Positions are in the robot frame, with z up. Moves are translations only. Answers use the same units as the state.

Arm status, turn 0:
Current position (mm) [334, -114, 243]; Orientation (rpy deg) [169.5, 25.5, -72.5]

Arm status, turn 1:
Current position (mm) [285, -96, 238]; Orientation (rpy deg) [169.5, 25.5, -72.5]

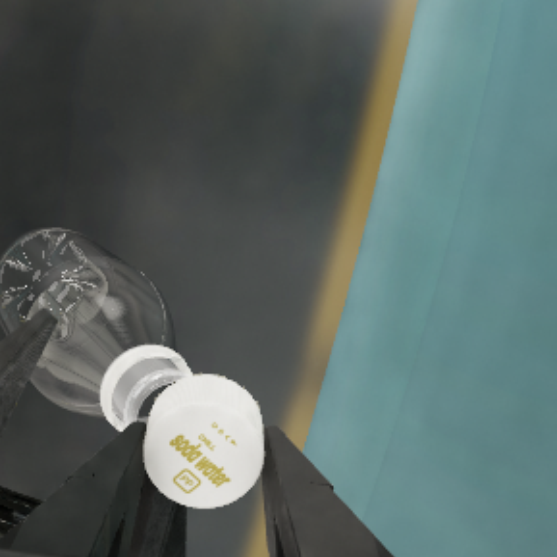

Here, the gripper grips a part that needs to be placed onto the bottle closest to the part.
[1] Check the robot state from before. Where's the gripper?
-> [285, -96, 238]
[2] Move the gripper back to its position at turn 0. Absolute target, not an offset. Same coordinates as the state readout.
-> [334, -114, 243]
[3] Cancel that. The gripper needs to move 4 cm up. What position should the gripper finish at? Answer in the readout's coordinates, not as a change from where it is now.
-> [285, -96, 278]
